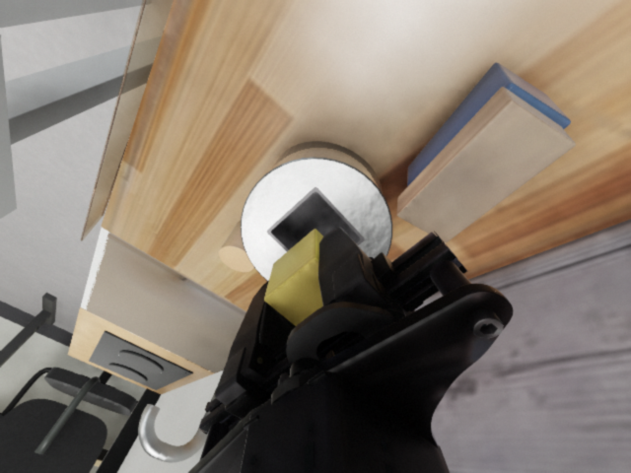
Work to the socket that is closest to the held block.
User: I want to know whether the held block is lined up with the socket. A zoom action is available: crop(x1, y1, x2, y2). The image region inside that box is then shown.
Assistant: crop(180, 130, 410, 360)
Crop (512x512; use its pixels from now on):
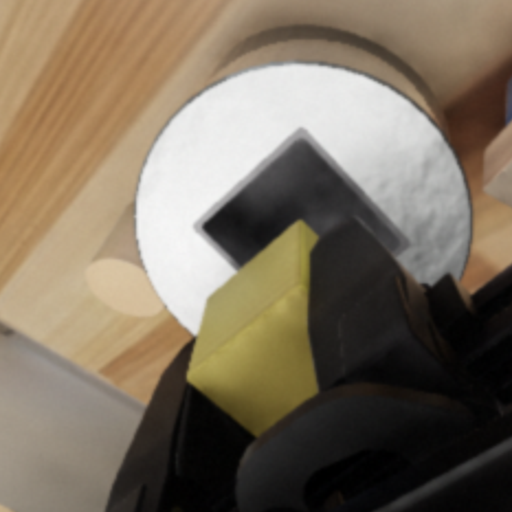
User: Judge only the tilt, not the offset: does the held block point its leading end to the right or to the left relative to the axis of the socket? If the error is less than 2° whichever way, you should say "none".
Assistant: Left
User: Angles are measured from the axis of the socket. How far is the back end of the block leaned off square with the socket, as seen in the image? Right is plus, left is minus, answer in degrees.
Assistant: 3°
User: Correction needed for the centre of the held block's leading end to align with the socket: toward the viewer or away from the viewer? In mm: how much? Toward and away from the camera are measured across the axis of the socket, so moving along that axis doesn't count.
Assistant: Toward, 12.8 mm
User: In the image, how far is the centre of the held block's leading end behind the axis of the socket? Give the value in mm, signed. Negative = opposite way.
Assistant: 12.8
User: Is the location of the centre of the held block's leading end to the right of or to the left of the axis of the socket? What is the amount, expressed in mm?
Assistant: Right, 1.6 mm
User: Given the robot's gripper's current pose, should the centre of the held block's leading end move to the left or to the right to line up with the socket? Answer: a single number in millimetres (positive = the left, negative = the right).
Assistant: 1.6
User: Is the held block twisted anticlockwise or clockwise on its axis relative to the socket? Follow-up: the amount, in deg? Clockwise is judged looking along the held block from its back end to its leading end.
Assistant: 0°
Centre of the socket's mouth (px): (300, 235)
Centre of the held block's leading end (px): (299, 303)
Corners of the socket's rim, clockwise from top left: (199, 227), (301, 135), (403, 243), (300, 323)
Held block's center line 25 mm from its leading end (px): (299, 374)
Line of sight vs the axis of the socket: 23°
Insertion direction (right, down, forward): [0.06, -0.39, 0.92]
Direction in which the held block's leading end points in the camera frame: [0.00, -0.41, 0.91]
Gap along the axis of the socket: 6.7 mm
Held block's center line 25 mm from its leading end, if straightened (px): (291, 371)
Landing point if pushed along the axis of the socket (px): (301, 288)
